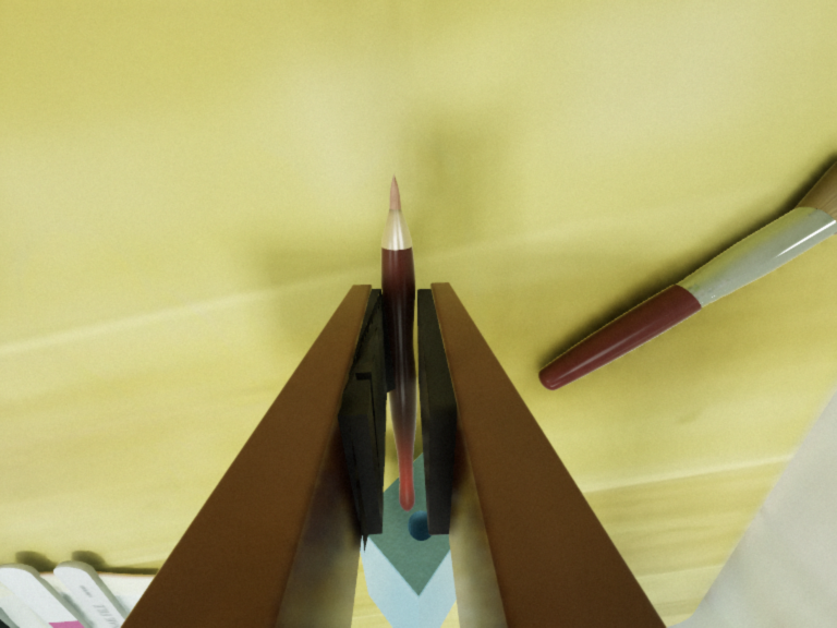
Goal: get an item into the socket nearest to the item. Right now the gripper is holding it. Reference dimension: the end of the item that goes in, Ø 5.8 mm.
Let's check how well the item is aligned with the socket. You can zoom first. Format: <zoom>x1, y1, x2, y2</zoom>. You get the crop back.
<zoom>350, 450, 460, 560</zoom>
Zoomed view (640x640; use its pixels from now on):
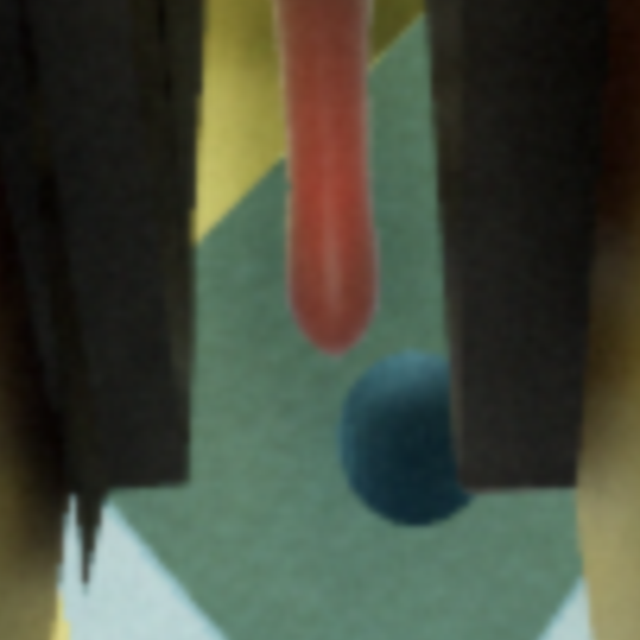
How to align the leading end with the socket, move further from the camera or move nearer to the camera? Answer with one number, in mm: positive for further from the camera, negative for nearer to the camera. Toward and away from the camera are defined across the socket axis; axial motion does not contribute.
-3.8
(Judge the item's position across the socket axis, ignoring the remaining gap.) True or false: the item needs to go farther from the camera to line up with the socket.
False
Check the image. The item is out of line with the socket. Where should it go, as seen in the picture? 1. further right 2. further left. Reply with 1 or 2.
1
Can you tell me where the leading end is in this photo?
(336, 351)
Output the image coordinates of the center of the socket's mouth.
(415, 435)
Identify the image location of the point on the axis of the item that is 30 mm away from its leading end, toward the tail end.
(323, 46)
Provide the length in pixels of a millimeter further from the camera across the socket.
18.2
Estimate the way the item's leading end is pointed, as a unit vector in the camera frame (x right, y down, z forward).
[0.01, 0.88, 0.48]
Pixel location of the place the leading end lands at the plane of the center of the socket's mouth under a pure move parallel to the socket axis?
(336, 371)
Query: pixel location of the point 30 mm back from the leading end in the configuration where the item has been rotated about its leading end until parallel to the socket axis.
(324, 39)
